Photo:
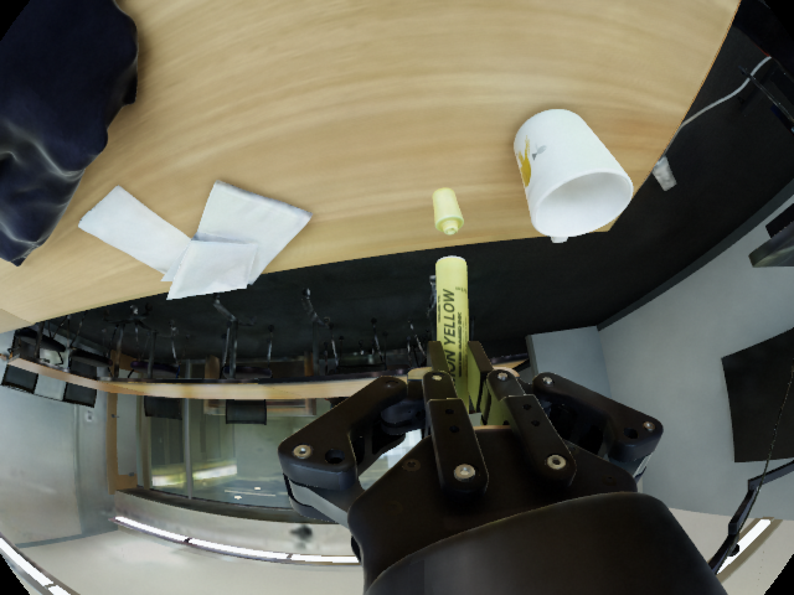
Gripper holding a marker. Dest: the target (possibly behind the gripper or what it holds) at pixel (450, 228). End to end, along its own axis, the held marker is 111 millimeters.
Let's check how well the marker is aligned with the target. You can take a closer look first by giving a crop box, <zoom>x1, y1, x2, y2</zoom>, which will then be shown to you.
<zoom>380, 200, 510, 330</zoom>
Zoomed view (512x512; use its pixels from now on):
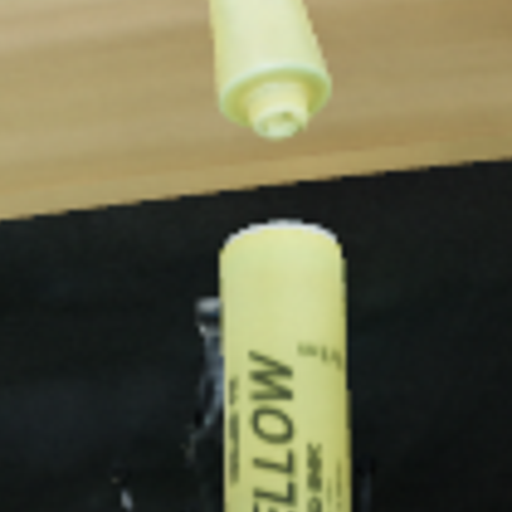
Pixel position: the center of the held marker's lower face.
(281, 247)
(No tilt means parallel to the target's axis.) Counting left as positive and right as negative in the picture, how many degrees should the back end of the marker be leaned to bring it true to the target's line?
-7°
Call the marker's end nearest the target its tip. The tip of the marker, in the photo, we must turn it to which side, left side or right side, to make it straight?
left
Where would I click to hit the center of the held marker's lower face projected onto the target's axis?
(304, 243)
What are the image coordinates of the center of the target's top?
(279, 115)
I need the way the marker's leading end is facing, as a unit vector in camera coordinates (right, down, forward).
[0.03, -0.94, 0.34]
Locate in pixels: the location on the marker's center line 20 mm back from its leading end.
(285, 370)
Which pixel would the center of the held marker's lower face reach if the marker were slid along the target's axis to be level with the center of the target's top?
(257, 119)
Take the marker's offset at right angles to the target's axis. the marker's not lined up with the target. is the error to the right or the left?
to the left
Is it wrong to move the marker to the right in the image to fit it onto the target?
No
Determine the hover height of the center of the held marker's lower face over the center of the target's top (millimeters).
23
